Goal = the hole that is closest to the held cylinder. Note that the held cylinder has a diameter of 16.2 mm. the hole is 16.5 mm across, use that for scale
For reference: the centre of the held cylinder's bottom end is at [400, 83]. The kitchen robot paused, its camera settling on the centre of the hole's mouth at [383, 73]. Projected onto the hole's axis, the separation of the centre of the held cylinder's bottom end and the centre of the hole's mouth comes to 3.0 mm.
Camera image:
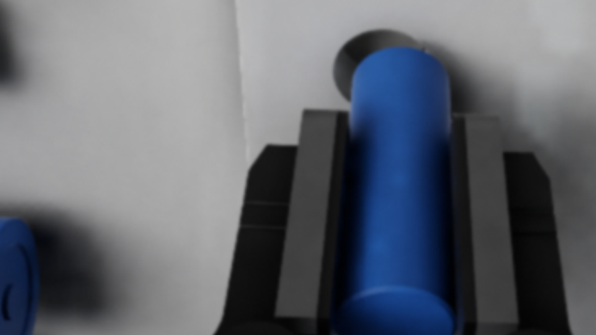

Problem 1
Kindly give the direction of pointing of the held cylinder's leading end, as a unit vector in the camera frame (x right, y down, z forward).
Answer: [0.02, -0.67, 0.74]
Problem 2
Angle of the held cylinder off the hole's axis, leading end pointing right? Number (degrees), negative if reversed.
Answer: +1
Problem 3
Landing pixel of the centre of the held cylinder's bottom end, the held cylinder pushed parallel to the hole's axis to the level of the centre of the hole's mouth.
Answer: [400, 73]
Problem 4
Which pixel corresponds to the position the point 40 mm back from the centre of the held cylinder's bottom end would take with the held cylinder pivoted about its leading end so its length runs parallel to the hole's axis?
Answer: [400, 248]
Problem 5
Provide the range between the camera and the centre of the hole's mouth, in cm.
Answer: 16.9 cm
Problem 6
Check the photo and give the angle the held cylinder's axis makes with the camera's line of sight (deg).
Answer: 40°
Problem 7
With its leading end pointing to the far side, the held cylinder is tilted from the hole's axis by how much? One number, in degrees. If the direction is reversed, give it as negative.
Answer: -7
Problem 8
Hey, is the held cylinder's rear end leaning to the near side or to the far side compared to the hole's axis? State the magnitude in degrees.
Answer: far side, 7°
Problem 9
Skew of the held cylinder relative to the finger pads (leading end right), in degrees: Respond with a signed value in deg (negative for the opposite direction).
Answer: 0
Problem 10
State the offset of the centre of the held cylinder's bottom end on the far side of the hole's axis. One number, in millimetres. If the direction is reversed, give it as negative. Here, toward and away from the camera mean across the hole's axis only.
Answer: -0.1
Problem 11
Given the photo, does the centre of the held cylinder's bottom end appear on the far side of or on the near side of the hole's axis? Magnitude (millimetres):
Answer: near side, 0.1 mm
